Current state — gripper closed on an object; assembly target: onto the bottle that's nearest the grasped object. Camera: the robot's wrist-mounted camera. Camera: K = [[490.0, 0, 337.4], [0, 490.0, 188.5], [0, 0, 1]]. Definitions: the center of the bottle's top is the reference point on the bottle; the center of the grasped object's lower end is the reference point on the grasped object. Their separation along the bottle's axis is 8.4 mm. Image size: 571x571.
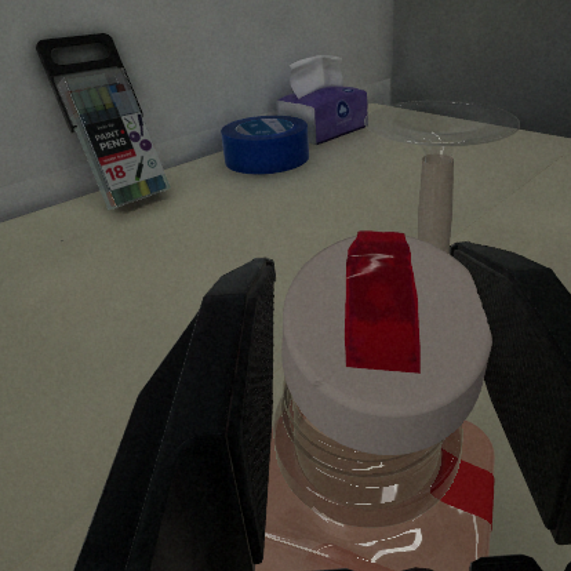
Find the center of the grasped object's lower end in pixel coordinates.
(382, 348)
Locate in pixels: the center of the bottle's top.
(366, 377)
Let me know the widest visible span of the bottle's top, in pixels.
170 px
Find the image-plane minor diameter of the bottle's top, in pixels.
128 px
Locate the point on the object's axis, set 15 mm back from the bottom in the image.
(387, 306)
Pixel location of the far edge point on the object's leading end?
(382, 268)
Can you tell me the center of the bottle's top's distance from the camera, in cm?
11.1 cm
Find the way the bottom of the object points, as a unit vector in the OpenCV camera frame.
[0.01, 0.73, 0.68]
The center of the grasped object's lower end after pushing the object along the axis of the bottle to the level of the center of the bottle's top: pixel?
(382, 379)
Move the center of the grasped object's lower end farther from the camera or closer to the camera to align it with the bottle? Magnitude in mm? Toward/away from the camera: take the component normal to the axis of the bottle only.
Farther, 0.6 mm
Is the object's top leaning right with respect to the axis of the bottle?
Yes
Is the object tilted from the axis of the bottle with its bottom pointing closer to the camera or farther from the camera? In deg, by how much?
Farther, 19.2°
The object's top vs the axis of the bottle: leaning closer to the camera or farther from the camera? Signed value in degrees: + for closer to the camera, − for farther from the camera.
19.2
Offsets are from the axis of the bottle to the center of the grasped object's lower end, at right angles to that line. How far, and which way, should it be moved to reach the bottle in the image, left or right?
3.2 mm left
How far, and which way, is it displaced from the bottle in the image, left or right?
3.2 mm right
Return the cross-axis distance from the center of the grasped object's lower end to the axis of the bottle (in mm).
3.3 mm
